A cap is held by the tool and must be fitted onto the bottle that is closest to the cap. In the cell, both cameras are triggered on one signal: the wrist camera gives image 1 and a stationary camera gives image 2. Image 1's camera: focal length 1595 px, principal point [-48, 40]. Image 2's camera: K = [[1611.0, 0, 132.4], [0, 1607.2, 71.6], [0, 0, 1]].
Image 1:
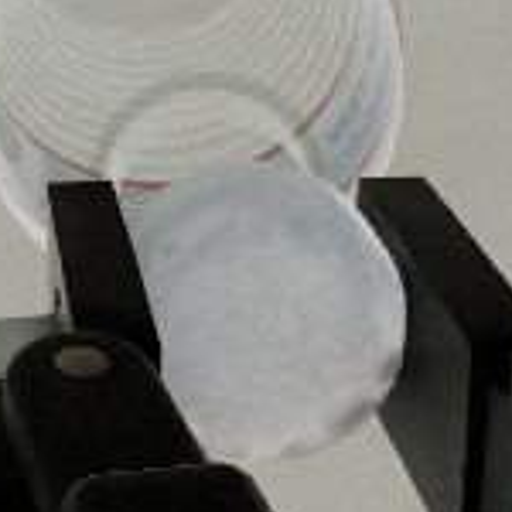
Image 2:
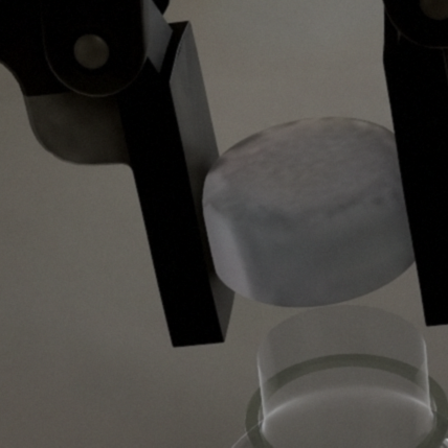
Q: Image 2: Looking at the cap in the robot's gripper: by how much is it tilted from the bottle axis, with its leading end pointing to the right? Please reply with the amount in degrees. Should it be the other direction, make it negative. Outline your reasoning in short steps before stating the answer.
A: Leading end at [320, 242]
10 mm back along its center line: [306, 178]
If it were straight, that would be at [313, 175]
The difference has a component of 7.3 px to the left
At about 7.9 px/mm, that's 7.3 / 7.9 = 0.9 mm
Its back end leans asin(0.9 / 10) = 5° that way, so its leading end points to the right
Final answer: 5

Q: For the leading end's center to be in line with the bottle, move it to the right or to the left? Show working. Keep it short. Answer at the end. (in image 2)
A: Leading end at [320, 242], bottle at [340, 351]
Gap along the axis ≈ 16.0 mm
Pushed straight on, it lands at [330, 345]
Its miss has a component of 10.3 px to the left
Scale that way ≈ 7.53 px/mm
Offset = 10.3 / 7.53 = 1.4 mm
Final answer: right

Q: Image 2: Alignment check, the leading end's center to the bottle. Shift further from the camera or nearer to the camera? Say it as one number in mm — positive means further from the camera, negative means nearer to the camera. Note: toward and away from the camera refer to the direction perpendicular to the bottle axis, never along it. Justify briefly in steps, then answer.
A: Image 2: leading end at [320, 242], bottle at [340, 351]
Image 1: leading end at [243, 293], bottle at [214, 219]
Let g be the gap along the axis, d the offset away from image 2's camera, and s the offset to the right in image 2
s ≈ -1.4 mm
In image 2 it looks 14.1 mm out along the axis: 0.82 g + 0.57 d = 14.1
In image 1 it looks 7.9 mm out along the axis: 0.39 g + 0.91 d - 0.13 s = 7.9
Solving: g = 16.1 mm, d = 1.6 mm
Final answer: -1.6

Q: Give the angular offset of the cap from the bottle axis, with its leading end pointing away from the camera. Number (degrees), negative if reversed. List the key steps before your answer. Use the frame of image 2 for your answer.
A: If it were straight, the cap would be seen about 59° from end-on
It's seen about 56° from end-on
Its back end leans 59 - 56 = 3° nearer to the camera, so its leading end points further from the camera
Final answer: 3
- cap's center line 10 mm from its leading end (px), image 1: [264, 331]
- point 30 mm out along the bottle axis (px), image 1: [243, 341]
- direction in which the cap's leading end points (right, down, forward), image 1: [-0.02, -0.21, 0.98]
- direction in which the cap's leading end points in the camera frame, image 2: [0.22, 0.87, 0.45]
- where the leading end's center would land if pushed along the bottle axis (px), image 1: [227, 232]

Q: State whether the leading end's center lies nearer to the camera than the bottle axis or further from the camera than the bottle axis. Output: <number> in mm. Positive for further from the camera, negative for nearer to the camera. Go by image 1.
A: 1.9

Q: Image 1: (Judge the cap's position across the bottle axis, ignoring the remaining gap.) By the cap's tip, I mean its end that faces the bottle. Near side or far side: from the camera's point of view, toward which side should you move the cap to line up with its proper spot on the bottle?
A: Near side
